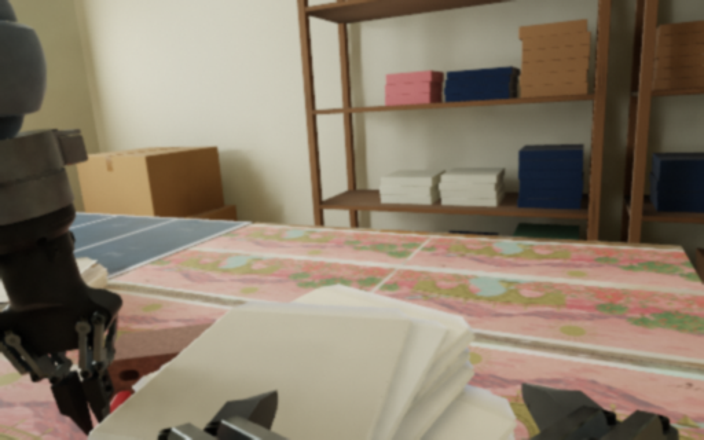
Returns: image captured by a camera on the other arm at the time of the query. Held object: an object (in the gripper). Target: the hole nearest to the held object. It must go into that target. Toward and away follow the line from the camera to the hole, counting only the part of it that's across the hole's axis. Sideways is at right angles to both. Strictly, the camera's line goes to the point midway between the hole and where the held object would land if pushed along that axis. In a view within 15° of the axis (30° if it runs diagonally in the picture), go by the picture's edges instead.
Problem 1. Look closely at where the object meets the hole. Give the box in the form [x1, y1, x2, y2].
[80, 300, 220, 440]
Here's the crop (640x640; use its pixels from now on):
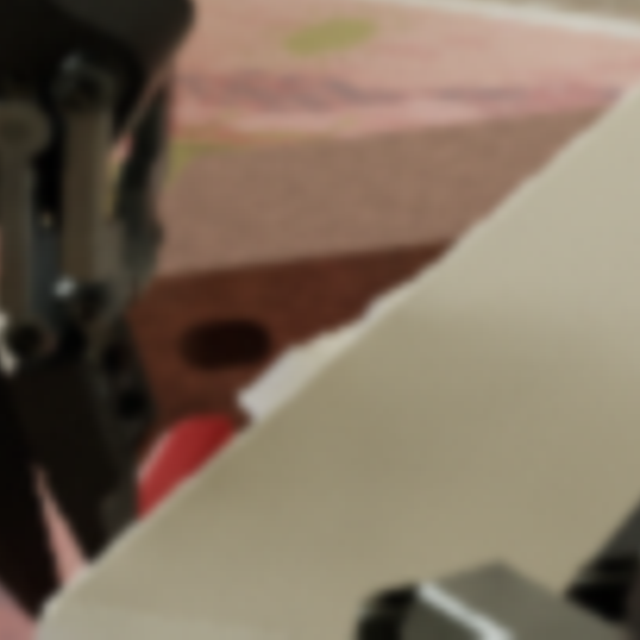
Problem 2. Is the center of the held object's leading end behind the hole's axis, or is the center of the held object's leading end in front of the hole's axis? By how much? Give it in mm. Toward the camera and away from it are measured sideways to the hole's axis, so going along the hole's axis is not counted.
behind, 10.6 mm
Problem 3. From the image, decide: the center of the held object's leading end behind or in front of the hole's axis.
behind
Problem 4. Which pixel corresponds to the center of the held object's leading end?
[208, 421]
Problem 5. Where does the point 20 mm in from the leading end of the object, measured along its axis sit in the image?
[174, 475]
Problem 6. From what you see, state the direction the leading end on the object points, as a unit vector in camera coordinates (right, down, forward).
[-0.09, -0.21, 0.97]
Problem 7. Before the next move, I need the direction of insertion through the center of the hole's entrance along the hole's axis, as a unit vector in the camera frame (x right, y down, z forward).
[-0.11, -0.22, 0.97]
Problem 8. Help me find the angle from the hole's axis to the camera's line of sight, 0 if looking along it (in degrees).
33.8 degrees
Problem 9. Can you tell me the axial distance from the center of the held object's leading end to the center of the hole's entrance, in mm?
10.4 mm
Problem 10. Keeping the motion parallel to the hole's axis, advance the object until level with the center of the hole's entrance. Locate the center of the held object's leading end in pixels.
[224, 394]
